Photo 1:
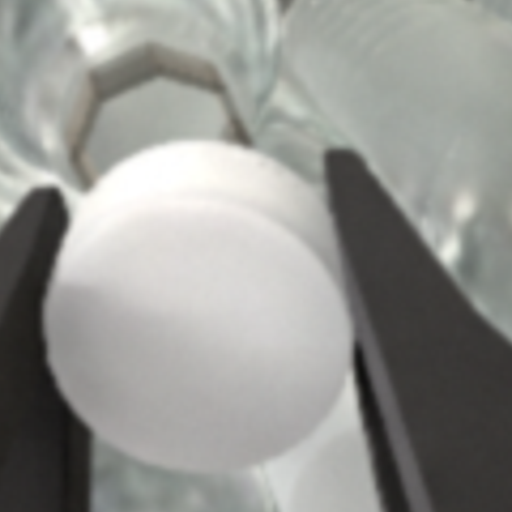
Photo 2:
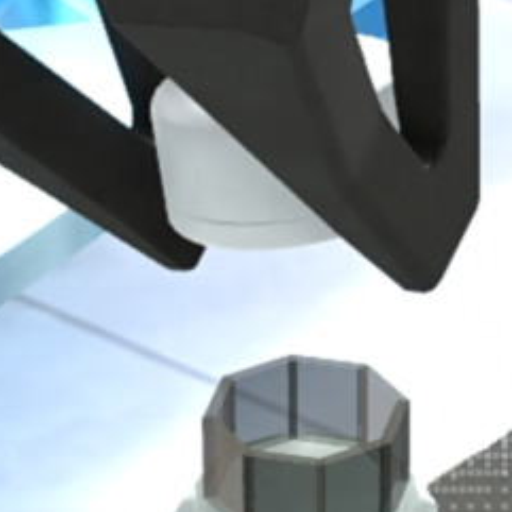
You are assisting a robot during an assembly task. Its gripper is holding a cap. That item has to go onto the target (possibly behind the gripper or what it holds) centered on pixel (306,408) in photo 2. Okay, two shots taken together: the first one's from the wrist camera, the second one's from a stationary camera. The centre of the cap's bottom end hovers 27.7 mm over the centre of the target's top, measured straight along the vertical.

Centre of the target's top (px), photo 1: (162, 153)
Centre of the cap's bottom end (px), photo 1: (203, 271)
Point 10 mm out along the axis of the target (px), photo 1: (174, 186)
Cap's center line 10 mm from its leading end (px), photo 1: (197, 320)
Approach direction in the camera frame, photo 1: [-0.09, -0.29, 0.95]
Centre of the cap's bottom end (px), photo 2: (299, 199)
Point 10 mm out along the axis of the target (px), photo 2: (306, 331)
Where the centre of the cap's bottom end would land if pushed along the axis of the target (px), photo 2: (299, 415)
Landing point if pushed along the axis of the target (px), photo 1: (164, 166)
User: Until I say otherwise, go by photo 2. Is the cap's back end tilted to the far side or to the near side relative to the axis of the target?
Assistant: Far side
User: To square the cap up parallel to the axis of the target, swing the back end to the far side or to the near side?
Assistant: Near side
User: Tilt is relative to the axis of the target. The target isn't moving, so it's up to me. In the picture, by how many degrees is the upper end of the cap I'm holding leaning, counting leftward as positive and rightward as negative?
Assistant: 9°
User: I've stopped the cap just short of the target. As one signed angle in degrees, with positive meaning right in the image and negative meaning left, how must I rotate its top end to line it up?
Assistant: 9°
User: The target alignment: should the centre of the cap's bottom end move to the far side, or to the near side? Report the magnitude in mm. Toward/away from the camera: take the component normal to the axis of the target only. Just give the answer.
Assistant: Far side, 1 mm
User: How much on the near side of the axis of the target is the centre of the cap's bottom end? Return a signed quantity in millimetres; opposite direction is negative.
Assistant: 1
